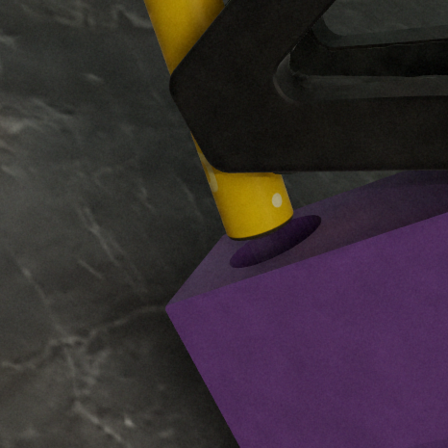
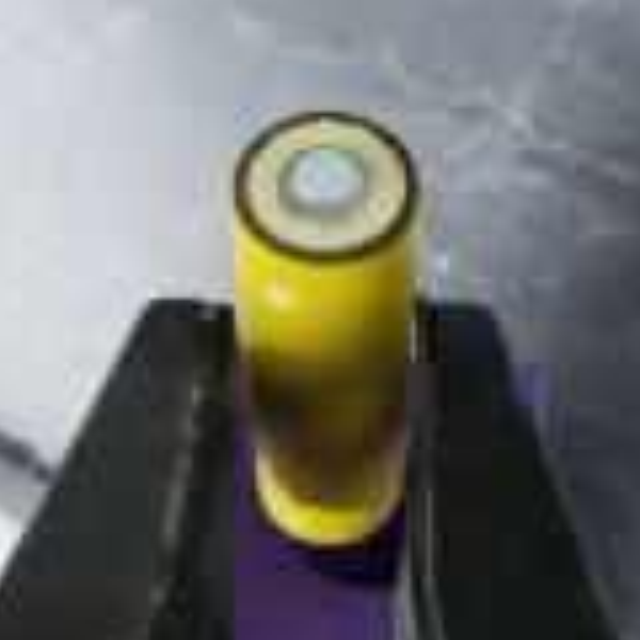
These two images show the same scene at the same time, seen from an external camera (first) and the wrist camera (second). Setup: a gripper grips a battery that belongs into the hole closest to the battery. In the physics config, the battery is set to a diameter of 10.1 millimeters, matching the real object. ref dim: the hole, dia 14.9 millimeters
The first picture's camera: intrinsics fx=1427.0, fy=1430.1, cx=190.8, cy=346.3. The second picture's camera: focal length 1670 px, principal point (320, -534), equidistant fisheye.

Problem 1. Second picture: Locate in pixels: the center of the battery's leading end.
(330, 488)
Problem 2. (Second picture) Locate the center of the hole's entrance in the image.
(376, 503)
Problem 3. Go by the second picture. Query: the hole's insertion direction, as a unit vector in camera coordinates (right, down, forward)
[0.02, 0.91, 0.41]
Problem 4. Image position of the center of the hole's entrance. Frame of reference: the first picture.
(275, 241)
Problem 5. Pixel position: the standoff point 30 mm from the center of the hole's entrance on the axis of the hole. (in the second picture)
(380, 264)
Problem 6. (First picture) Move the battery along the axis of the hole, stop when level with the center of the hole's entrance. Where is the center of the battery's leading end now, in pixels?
(272, 249)
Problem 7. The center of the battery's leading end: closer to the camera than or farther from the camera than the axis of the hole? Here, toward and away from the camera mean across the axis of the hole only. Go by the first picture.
closer
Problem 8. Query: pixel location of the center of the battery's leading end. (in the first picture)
(262, 231)
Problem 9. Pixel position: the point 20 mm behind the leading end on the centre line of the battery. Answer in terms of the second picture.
(328, 371)
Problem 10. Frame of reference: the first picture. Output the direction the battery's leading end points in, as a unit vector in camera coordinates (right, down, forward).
[0.33, 0.87, 0.36]
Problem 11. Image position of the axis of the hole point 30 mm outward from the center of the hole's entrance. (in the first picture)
(181, 56)
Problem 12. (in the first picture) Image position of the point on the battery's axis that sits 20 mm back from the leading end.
(218, 100)
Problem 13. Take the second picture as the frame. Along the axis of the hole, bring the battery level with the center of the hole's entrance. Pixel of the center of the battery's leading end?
(331, 508)
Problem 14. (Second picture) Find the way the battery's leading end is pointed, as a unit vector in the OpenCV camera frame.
[0.01, 0.84, 0.53]
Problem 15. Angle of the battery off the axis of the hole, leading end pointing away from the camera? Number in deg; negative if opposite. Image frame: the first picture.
2.8
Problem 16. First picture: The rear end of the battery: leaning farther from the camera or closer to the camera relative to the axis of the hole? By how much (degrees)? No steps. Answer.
2.8 degrees closer
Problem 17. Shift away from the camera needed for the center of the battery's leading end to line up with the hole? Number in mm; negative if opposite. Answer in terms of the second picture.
0.4
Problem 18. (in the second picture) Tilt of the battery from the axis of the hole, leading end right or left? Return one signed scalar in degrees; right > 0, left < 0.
-0.3
